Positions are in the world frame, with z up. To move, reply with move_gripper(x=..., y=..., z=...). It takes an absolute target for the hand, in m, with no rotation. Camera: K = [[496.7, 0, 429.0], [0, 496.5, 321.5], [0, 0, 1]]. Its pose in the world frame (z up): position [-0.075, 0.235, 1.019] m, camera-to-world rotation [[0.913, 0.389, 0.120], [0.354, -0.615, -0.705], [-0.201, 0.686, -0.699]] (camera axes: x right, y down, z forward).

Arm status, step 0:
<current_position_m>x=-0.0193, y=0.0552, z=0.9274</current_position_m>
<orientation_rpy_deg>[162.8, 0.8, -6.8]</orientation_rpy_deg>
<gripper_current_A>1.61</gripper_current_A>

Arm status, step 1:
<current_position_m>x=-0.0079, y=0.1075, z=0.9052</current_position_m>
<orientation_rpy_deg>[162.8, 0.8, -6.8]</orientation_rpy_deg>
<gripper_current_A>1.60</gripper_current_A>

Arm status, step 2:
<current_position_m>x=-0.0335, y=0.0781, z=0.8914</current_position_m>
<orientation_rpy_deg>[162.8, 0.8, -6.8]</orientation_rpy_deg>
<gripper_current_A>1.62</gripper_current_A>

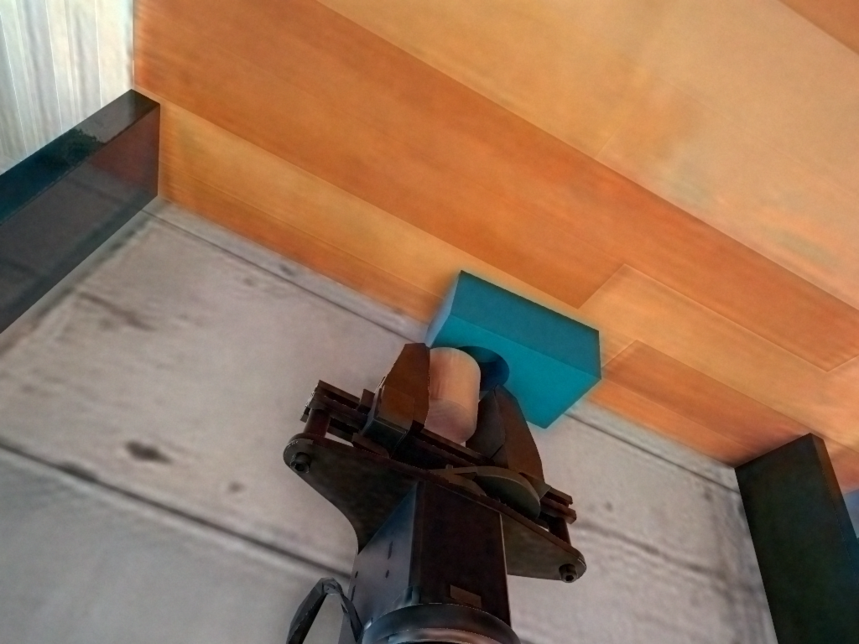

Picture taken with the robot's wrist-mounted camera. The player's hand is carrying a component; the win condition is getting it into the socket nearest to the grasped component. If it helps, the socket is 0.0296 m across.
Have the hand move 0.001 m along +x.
move_gripper(x=-0.0325, y=0.0781, z=0.8914)
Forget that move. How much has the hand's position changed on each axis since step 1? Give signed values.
x=-0.0256, y=-0.0294, z=-0.0138
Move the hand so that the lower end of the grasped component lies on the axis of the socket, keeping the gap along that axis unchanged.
move_gripper(x=-0.0222, y=0.0811, z=0.8914)
